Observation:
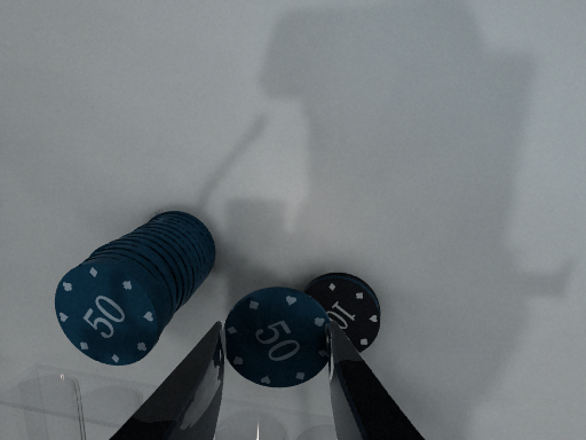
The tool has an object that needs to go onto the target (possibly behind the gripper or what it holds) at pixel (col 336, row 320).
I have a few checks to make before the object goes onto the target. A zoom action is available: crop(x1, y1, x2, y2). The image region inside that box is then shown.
crop(180, 190, 430, 440)
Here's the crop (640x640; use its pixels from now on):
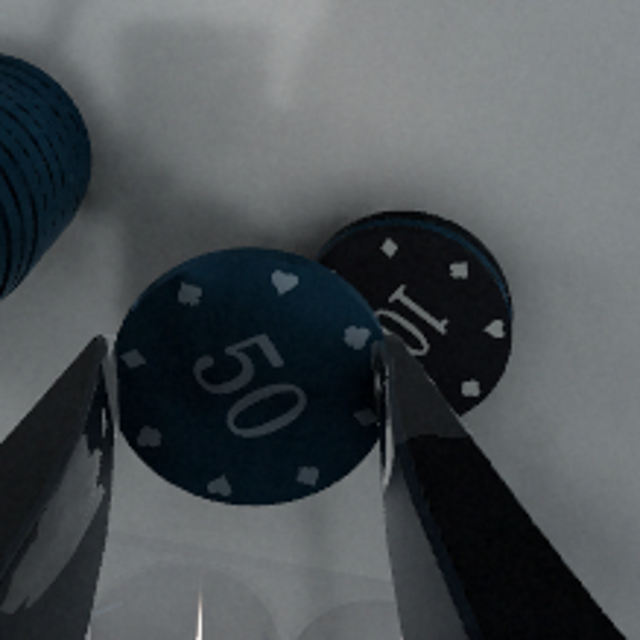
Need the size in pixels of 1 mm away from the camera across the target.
5.1
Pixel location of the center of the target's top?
x=399, y=333
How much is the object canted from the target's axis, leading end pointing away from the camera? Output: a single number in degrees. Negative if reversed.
-1
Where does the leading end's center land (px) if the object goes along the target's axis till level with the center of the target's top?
x=285, y=270
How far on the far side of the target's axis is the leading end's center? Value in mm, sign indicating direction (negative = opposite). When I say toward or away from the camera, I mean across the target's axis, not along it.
-8
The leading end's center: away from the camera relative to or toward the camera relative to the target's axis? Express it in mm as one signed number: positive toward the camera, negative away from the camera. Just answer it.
8
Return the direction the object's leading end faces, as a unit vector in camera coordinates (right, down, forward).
[0.01, -0.25, 0.97]
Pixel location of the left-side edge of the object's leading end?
x=113, y=358
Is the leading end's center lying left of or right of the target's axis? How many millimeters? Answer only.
21 mm left
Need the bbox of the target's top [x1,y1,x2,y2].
[291, 232, 512, 428]
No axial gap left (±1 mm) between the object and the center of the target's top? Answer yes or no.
no
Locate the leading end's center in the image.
x=252, y=374
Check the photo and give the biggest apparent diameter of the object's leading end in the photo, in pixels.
278
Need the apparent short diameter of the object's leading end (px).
241
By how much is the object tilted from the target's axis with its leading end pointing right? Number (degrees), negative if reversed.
-8
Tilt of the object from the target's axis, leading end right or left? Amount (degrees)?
8° left
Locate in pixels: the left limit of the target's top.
x=291, y=312
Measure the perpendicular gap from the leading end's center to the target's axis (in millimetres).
23
